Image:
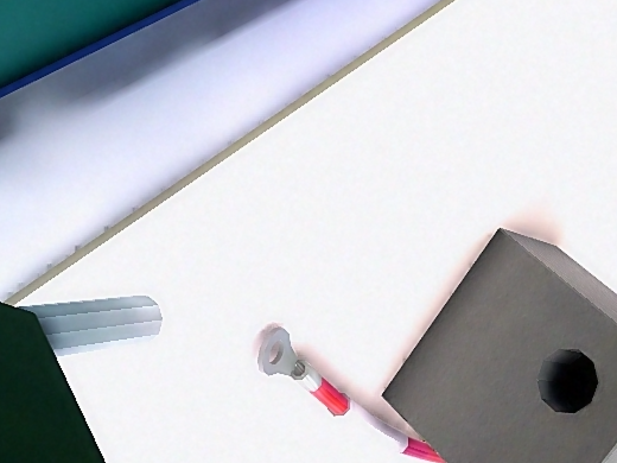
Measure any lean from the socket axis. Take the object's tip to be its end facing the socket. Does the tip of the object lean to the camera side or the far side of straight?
It leans to the far side, by 14°.

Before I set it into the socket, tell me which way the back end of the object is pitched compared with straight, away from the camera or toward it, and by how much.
Toward the camera by 14°

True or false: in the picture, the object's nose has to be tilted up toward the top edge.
False
